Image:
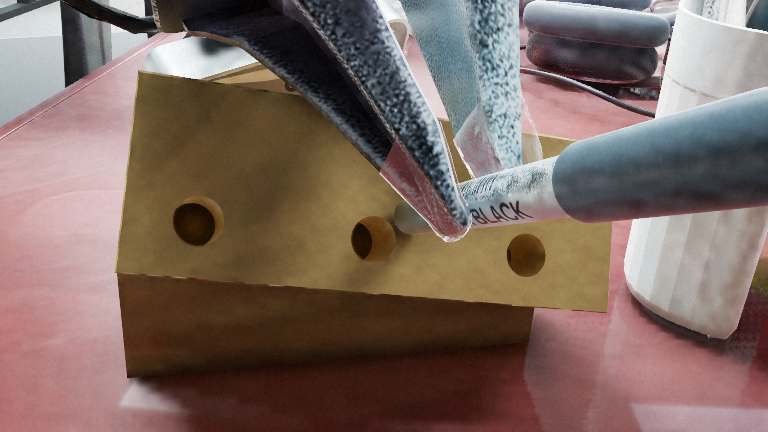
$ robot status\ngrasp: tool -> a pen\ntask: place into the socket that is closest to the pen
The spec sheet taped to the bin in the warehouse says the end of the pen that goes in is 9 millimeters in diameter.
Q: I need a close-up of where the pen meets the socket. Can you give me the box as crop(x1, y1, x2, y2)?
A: crop(350, 130, 530, 310)
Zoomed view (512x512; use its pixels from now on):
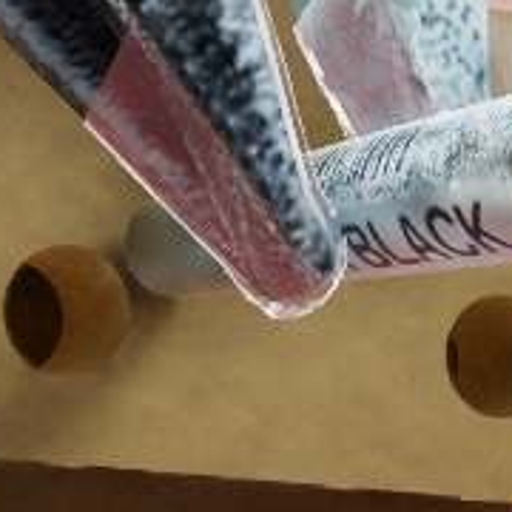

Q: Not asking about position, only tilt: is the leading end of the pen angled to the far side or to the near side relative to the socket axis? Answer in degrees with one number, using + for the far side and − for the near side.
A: 1

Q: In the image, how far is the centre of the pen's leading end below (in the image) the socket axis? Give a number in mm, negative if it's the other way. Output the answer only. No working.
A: -3.9

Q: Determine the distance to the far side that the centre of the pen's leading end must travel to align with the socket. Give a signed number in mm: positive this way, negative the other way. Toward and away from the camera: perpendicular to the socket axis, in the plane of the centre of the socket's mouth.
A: -9.2
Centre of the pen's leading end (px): [170, 246]
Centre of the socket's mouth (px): [67, 310]
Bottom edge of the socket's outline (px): [78, 376]
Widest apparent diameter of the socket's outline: 132 px
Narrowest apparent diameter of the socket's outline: 126 px
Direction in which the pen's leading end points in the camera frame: [-0.29, 0.06, 0.95]
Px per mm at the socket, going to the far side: 11.4
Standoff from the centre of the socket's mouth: 2.2 mm
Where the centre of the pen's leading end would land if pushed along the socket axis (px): [161, 247]
